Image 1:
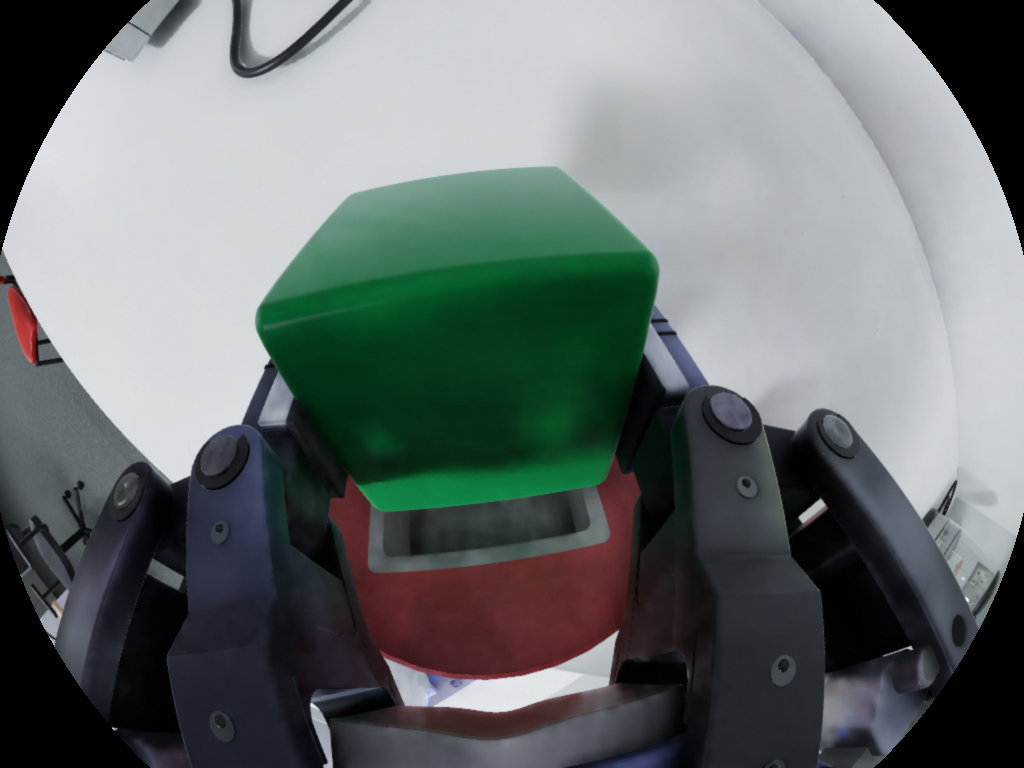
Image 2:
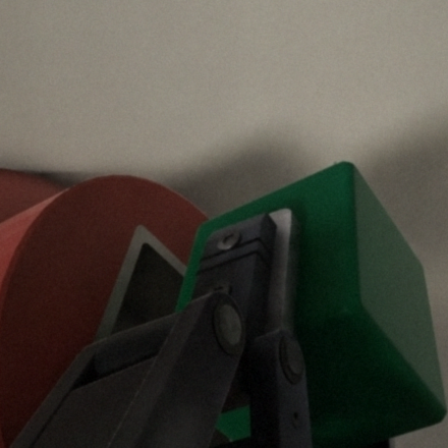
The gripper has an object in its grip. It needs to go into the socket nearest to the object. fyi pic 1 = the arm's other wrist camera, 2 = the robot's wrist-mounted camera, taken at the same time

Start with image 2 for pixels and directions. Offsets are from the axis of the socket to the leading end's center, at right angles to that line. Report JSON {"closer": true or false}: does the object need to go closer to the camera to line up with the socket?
{"closer": true}
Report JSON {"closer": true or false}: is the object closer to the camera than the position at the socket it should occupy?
{"closer": false}
